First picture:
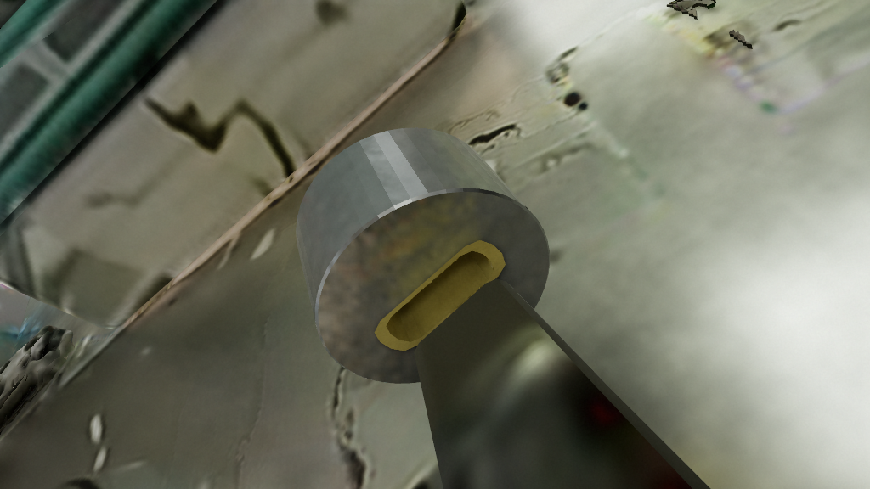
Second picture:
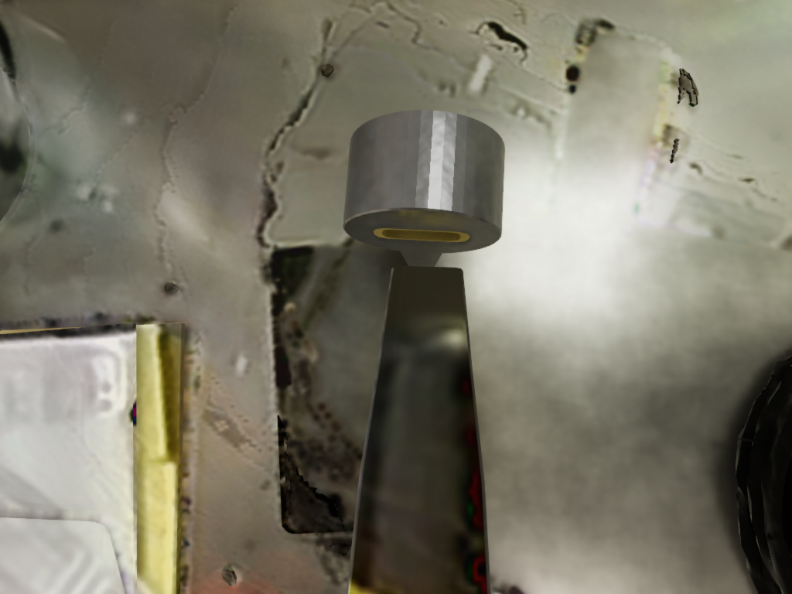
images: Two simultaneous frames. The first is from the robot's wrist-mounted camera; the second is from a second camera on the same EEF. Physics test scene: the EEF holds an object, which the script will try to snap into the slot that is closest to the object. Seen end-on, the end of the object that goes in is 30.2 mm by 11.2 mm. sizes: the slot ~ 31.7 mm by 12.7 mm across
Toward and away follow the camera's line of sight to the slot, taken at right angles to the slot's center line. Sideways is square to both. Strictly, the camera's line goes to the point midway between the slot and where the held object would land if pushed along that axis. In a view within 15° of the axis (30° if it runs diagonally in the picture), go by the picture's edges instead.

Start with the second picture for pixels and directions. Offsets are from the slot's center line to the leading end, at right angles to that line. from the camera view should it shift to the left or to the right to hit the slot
to the left
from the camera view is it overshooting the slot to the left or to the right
to the right
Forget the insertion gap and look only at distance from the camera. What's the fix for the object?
Move it away from the camera.
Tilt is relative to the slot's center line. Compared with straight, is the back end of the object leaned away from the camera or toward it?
Toward the camera
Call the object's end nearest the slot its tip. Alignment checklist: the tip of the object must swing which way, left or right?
right
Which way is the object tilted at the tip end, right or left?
Left
